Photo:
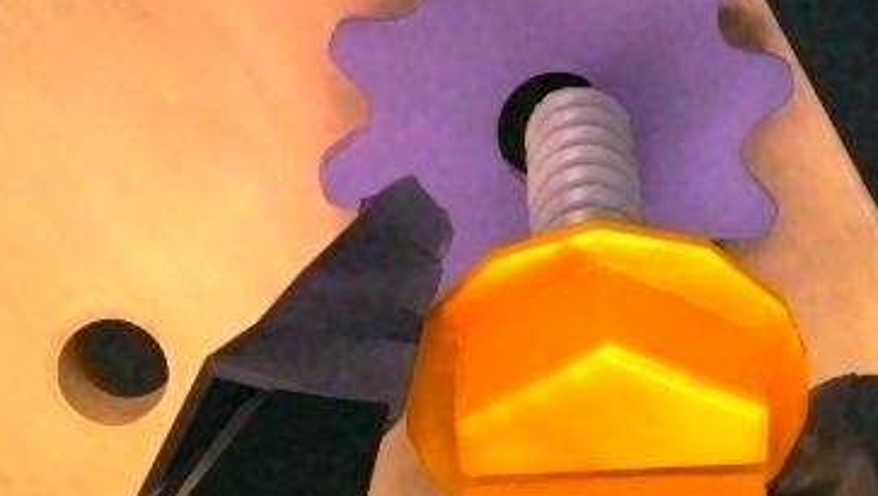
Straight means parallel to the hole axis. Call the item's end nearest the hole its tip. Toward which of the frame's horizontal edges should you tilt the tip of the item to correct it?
Toward the bottom edge
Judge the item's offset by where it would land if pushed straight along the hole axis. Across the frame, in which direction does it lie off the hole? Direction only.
right
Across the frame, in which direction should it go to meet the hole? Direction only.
left
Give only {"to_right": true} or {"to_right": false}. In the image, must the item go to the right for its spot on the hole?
{"to_right": false}
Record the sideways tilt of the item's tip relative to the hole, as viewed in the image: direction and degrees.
Right, 3°
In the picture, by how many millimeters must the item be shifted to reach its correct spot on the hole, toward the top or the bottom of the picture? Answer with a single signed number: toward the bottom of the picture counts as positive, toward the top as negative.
+0.9 mm
